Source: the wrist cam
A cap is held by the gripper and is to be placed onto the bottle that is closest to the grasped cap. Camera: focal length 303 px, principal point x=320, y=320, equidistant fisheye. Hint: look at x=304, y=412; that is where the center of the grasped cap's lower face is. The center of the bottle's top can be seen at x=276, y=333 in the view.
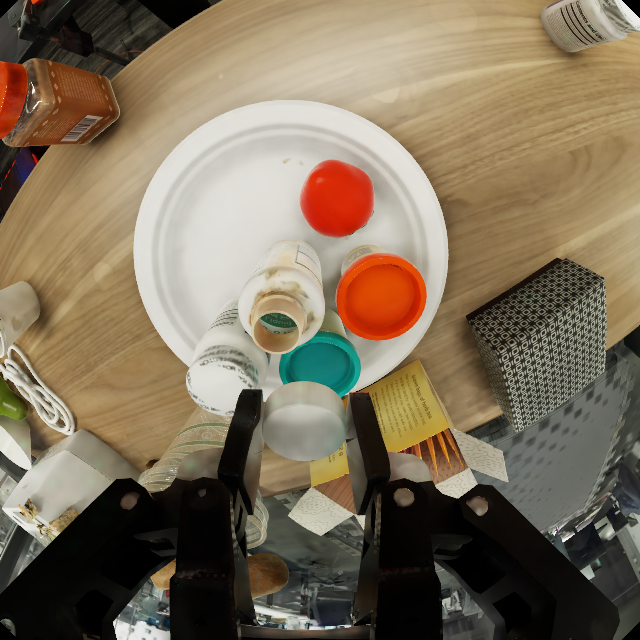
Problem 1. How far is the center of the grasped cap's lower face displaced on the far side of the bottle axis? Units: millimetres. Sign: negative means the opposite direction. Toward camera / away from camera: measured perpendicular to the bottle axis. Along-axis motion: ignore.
8.8
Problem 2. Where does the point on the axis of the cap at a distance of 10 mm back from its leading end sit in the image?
x=303, y=433
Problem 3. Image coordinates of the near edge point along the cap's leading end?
x=310, y=380
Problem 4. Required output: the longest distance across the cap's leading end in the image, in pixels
80 px
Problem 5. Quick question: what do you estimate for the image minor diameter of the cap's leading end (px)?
58 px
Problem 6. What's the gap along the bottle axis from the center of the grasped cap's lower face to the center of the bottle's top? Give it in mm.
35.0 mm
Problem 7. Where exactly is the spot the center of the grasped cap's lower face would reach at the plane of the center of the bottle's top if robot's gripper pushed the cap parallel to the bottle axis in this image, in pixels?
x=306, y=355
